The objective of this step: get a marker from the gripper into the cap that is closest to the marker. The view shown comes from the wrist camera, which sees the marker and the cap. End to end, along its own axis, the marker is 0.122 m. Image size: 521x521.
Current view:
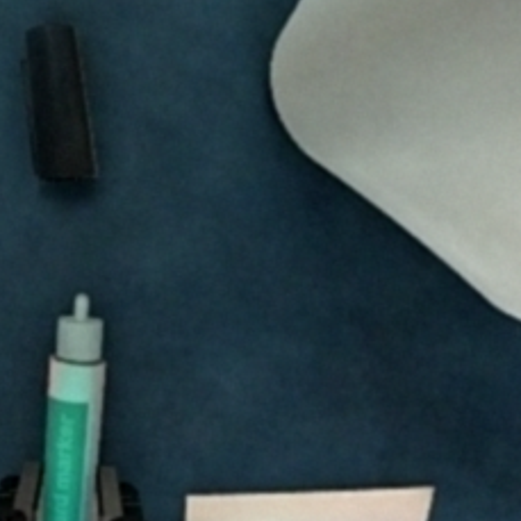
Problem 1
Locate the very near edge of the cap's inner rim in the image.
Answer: (68, 178)
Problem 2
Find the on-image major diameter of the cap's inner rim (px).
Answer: 50
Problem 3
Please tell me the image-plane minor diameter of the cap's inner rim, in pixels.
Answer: 2
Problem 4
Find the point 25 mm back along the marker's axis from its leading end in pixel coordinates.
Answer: (76, 378)
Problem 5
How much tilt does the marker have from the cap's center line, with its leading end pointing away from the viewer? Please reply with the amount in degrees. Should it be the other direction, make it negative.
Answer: 2
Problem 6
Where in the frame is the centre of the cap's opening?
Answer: (68, 179)
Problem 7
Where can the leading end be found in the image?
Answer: (82, 294)
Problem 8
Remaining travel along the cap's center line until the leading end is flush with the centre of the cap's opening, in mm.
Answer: 33.1 mm
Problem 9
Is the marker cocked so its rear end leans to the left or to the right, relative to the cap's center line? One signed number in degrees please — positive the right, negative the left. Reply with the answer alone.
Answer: -10
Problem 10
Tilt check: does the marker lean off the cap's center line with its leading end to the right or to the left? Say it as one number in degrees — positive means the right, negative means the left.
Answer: 10
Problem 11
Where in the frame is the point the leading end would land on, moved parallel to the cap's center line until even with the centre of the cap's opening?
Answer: (69, 179)
